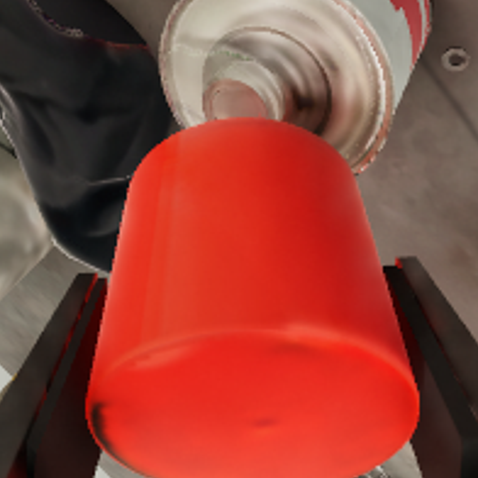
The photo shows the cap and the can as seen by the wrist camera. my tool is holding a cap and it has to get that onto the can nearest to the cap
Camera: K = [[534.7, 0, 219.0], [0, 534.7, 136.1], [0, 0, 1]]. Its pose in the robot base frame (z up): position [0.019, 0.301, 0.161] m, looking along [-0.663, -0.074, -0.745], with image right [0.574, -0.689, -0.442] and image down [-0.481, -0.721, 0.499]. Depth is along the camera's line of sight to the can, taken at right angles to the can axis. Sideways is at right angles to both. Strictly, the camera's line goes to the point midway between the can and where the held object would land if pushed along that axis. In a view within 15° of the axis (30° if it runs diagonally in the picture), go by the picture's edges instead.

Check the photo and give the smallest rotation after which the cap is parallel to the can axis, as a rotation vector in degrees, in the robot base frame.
[-21, -15, 0]
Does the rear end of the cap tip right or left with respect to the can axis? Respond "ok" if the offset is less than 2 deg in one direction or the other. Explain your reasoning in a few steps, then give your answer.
Leading end at (242, 213)
50 mm back along its center line: (251, 422)
If it were straight, that would be at (124, 388)
The difference has a component of 117.7 px right
At about 5.95 px/mm, that's 117.7 / 5.95 = 19.8 mm
Its rear end leans asin(19.8 / 50) = 23° that way, so its leading end points left
=> right
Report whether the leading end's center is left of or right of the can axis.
right
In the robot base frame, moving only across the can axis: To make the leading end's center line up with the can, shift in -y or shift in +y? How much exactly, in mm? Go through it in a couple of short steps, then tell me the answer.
Move right ≈ -17.6 mm, along [0.19, -0.98, 0.00]
Move away from the camera ≈ -4.5 mm, along [-0.98, -0.19, 0.00]
y: -17.6 × -0.98 + -4.5 × -0.19 = 18.1 mm
=> +y, 18.1 mm
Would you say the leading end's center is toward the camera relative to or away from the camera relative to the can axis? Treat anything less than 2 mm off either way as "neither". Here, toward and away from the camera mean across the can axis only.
away
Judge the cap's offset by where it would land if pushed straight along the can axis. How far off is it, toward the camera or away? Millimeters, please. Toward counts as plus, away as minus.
-4.5 mm
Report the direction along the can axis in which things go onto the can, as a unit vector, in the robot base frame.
[0.00, 0.00, -1.00]
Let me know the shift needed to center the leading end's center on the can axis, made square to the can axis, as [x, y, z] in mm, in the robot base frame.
[1.0, 18.1, 0.0]
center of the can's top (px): (234, 112)
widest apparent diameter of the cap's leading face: 233 px
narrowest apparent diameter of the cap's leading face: 171 px
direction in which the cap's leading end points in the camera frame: [0.01, -0.58, 0.81]
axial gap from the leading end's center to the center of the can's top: 23.4 mm
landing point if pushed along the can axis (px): (277, 162)
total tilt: 26 deg
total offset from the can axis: 18.2 mm
